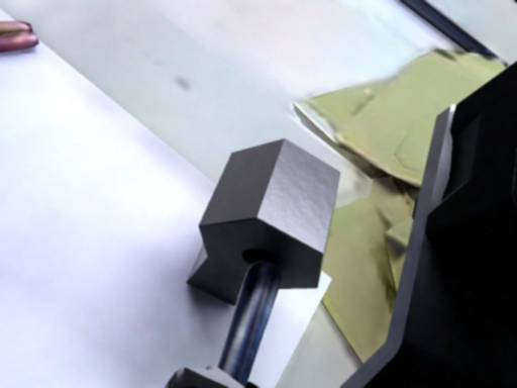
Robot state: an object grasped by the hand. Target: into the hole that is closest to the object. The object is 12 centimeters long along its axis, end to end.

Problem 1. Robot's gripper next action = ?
Shift the object 4 mm to the left and 4 mm nearer to the camera. Then guide it straight in.
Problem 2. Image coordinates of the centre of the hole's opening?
(259, 259)
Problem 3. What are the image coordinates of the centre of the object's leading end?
(266, 268)
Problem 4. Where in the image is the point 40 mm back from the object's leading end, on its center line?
(237, 356)
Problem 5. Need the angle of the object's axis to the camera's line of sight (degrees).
63°
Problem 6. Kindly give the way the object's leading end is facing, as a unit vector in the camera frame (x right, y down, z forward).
[0.29, -0.75, 0.60]
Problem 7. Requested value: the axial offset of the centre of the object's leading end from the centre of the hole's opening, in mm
1 mm
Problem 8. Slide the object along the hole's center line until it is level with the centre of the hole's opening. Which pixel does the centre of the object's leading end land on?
(267, 265)
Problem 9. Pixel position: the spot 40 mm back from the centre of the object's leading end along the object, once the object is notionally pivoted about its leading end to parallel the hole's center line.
(239, 357)
